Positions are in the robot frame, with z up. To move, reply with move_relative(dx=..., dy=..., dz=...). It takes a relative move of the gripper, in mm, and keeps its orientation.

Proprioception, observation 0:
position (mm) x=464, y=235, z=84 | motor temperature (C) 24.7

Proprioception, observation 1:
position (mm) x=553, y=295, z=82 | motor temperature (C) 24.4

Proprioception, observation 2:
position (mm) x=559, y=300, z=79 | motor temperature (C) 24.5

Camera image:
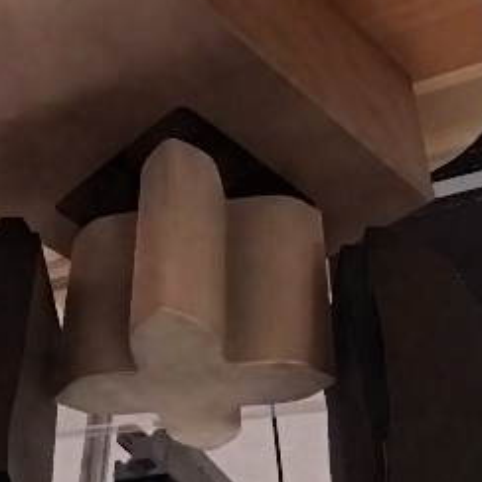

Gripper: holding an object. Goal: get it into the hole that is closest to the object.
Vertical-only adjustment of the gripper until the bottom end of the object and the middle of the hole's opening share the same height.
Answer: move_relative(dx=0, dy=0, dz=-2)

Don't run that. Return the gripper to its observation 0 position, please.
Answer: move_relative(dx=-95, dy=-65, dz=5)

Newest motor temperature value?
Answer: 24.5 C
